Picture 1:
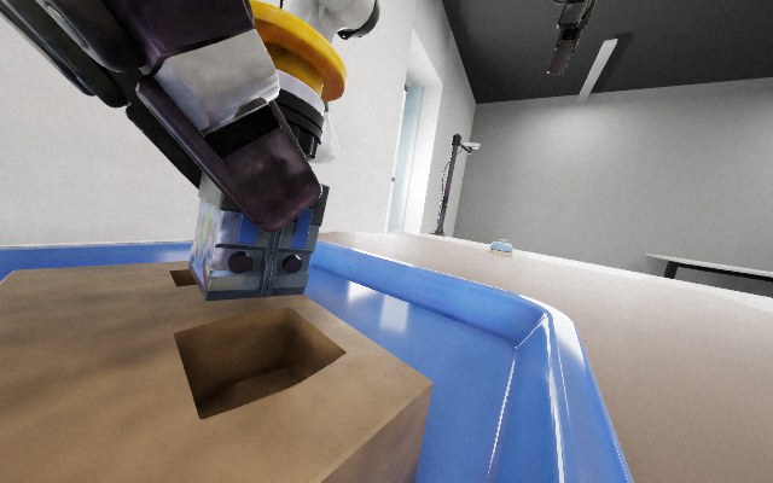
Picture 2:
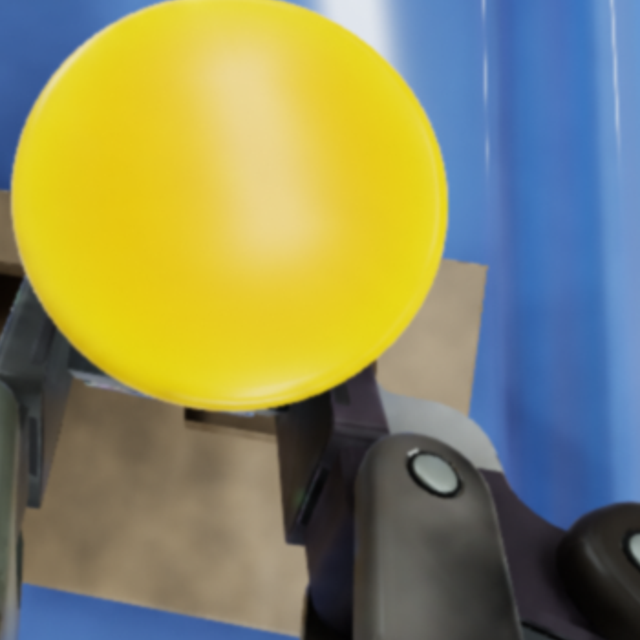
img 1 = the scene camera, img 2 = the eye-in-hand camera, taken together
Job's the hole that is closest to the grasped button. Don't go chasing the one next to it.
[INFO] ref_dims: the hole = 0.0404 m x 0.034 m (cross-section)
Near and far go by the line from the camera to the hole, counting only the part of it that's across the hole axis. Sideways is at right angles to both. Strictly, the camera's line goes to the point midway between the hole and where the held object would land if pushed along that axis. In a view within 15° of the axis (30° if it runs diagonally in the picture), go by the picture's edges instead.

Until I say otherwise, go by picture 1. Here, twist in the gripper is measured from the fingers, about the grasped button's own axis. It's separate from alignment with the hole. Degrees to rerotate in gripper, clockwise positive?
-3°
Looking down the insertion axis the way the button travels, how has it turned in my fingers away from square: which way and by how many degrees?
Clockwise, 3 degrees
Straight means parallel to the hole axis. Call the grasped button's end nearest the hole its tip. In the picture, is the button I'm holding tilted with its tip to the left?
Yes
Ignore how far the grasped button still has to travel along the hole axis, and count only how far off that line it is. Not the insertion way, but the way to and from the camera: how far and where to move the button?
21.6 mm closer to the camera
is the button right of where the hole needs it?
no
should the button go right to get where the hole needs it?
yes
